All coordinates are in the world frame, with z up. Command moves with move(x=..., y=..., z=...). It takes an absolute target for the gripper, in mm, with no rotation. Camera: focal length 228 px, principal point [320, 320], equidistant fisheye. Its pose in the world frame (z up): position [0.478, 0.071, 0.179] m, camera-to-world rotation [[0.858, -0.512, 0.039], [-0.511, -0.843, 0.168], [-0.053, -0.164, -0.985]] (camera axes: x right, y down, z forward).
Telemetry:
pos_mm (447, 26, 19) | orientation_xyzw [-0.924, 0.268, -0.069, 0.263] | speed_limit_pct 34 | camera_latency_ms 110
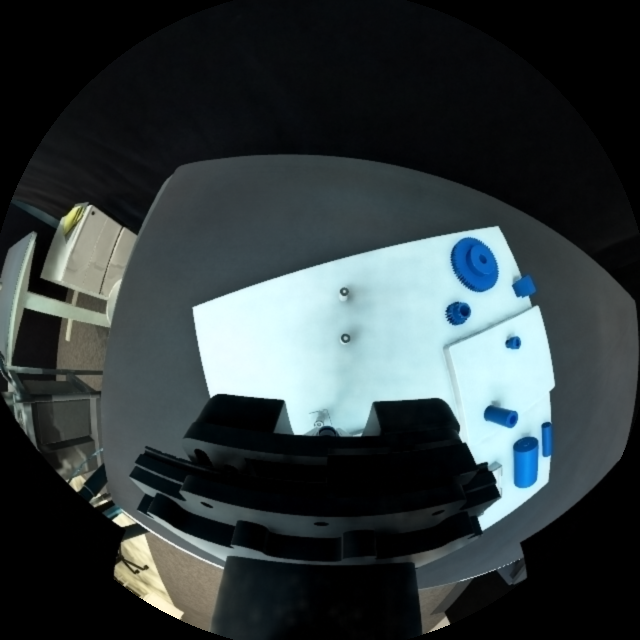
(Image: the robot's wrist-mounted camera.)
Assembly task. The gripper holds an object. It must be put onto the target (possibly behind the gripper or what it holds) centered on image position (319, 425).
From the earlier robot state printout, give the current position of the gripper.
(447, 26, 19)
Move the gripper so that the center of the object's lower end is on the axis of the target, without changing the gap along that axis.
move(x=441, y=30, z=19)
